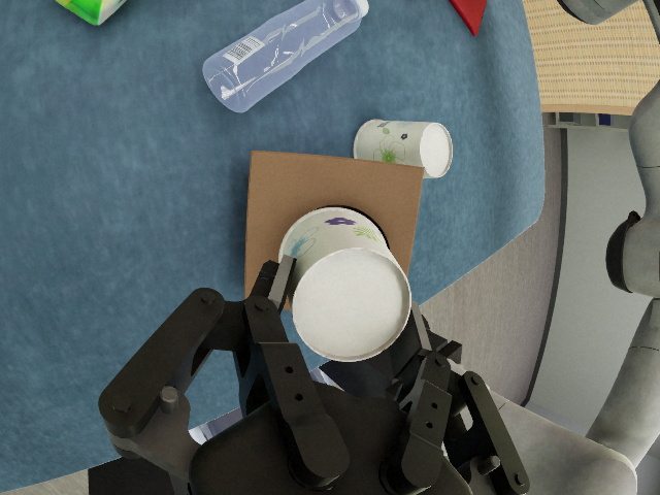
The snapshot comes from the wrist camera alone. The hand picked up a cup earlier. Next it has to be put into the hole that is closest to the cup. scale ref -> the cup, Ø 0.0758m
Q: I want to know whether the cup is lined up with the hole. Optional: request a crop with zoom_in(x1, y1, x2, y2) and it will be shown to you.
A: zoom_in(240, 120, 450, 330)
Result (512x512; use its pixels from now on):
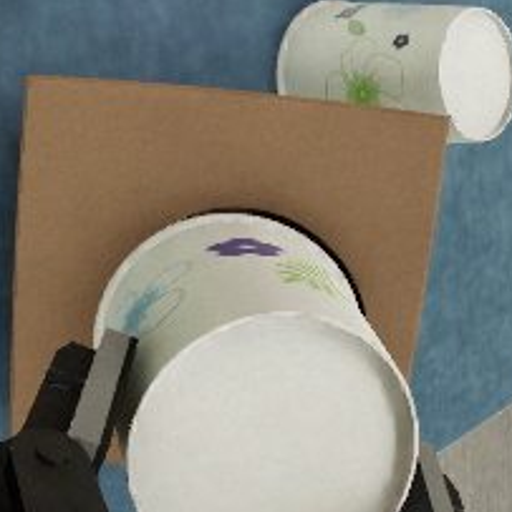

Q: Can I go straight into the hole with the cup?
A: Not yet. Swing the cup's tail end 16° left and 2° down in the image, pivoting on its leading end. Then slide it straight in.
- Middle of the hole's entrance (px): (238, 332)
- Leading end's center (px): (228, 345)
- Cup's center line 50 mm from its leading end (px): (251, 399)
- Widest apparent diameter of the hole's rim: 254 px
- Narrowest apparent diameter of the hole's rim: 236 px
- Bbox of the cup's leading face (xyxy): [94, 213, 358, 466]
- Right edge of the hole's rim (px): (367, 338)
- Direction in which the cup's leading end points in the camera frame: [-0.09, -0.19, 0.98]
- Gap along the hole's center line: 15.1 mm
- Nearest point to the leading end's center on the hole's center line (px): (229, 346)
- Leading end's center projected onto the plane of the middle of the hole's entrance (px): (237, 331)
